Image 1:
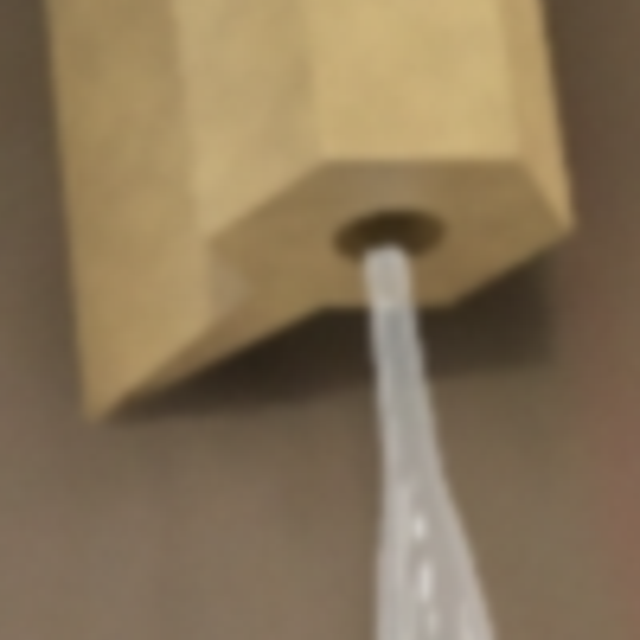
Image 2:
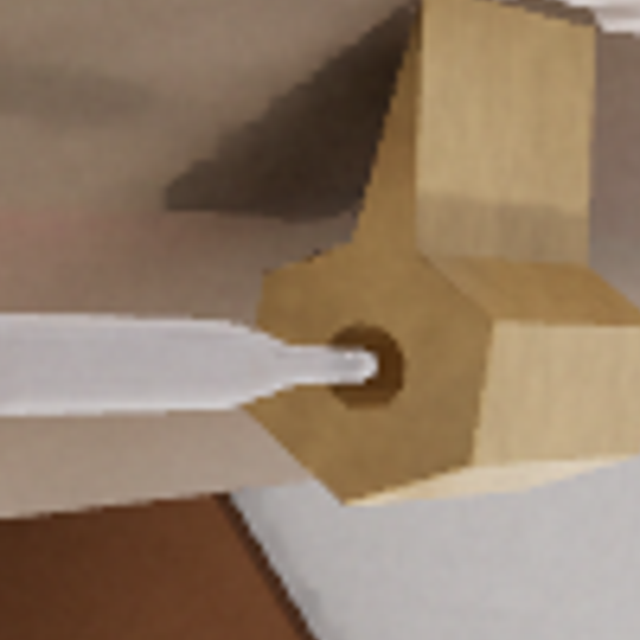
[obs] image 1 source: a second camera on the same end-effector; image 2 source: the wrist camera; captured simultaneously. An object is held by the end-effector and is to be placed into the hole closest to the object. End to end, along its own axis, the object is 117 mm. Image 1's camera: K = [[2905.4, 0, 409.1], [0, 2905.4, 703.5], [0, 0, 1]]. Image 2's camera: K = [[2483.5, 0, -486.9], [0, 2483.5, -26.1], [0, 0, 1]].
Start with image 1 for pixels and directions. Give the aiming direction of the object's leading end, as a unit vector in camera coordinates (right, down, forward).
[-0.12, -0.95, 0.28]
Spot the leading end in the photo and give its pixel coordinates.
(385, 256)
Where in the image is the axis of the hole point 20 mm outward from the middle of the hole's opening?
(426, 522)
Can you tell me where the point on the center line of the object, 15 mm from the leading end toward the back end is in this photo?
(412, 470)
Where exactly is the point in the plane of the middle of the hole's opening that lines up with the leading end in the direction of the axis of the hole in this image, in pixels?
(382, 237)
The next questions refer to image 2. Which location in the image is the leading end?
(361, 365)
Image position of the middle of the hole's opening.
(363, 367)
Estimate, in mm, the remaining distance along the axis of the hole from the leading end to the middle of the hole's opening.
1.4 mm
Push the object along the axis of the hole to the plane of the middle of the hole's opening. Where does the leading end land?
(368, 365)
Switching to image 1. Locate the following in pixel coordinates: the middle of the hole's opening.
(389, 236)
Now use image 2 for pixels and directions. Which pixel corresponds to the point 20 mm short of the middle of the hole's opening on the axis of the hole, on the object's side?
(259, 367)
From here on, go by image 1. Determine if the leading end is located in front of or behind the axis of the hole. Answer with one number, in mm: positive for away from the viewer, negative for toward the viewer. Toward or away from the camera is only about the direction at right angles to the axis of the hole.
-0.1
